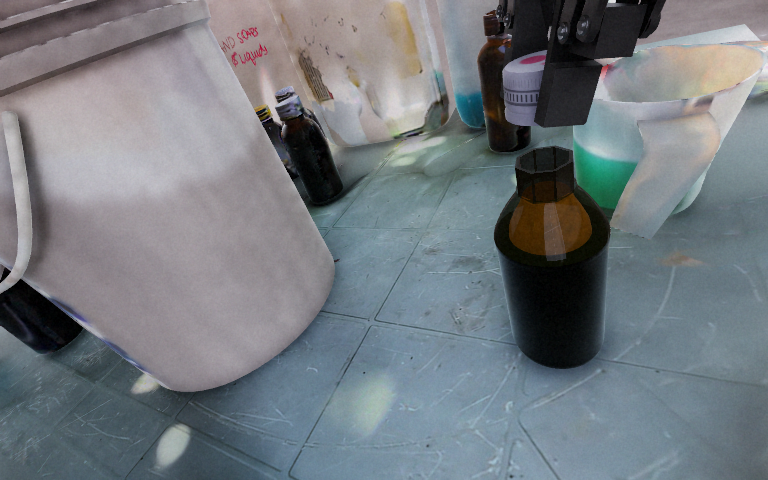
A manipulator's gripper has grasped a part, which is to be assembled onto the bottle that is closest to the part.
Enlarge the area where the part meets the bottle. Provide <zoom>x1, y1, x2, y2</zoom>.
<zoom>460, 50, 620, 210</zoom>
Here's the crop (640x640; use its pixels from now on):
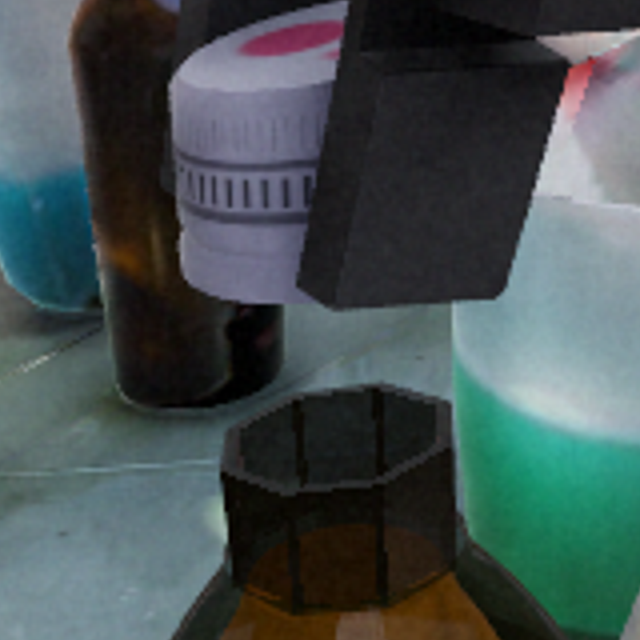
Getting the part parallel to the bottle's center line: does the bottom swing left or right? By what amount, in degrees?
right, 2 degrees
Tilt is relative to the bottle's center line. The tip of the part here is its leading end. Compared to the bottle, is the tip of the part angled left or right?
Left.
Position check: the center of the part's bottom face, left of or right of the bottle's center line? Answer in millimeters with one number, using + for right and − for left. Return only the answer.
1.6
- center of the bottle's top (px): (335, 435)
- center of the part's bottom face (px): (339, 241)
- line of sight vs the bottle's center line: 62 degrees
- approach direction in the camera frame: [0.30, 0.77, 0.56]
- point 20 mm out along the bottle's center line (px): (322, 251)
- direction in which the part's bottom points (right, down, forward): [0.27, 0.79, 0.56]
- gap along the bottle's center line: 20.5 mm
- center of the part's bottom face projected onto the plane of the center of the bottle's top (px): (352, 431)
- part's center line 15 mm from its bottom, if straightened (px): (329, 81)
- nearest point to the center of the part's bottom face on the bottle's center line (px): (321, 246)
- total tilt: 2 degrees
